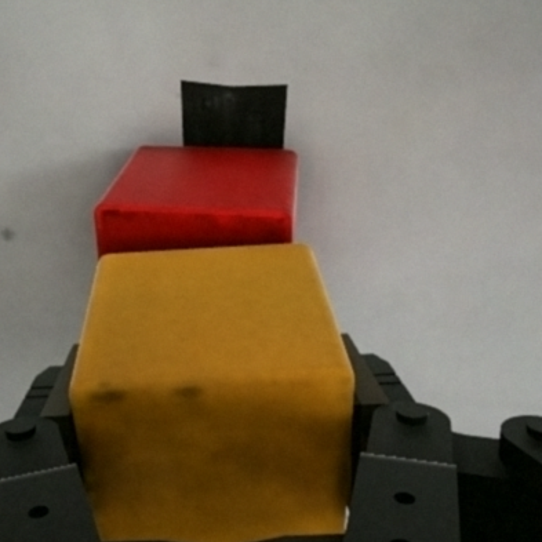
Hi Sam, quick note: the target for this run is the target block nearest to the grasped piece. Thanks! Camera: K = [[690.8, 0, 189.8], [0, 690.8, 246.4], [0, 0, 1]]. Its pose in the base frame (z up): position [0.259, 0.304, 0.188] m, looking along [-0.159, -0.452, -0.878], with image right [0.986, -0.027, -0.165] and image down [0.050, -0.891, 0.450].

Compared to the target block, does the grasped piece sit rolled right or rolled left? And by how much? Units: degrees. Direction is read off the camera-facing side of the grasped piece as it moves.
left, 2°

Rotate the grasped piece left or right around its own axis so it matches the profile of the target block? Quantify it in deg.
right, 2°

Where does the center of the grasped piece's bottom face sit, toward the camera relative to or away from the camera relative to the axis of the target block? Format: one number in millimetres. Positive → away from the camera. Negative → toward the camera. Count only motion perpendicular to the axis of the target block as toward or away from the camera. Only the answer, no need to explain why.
+3.3

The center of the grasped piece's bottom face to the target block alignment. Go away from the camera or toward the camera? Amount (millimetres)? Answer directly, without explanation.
toward, 3.3 mm

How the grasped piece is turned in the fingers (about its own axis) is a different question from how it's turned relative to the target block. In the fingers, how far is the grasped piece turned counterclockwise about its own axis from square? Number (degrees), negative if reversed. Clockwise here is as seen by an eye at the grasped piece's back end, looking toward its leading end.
+1

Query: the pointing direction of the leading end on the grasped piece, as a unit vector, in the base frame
[-0.17, 0.02, -0.99]

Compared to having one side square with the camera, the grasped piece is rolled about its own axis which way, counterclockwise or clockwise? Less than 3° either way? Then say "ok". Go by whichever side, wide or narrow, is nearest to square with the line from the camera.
ok

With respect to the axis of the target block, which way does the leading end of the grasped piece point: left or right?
left

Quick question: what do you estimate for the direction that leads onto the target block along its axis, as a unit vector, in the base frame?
[0.00, 0.00, -1.00]

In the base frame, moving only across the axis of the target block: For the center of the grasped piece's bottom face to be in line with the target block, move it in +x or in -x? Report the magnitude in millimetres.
-x, 5.0 mm

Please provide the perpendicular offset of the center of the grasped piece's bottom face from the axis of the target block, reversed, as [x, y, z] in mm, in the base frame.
[-5.0, 4.7, 0.0]

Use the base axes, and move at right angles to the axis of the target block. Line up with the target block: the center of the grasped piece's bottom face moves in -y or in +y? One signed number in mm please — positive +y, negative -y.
+4.7
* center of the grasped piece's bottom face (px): [209, 332]
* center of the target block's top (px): [191, 301]
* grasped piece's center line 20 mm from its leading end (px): [212, 387]
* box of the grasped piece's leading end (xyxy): [99, 239, 309, 413]
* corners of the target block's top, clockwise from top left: [91, 208], [291, 217], [284, 386], [107, 372]
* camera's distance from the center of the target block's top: 16.8 cm
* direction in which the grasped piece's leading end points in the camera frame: [-0.01, -0.47, 0.88]
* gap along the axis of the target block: 5.7 mm
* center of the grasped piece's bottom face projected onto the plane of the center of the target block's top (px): [212, 319]
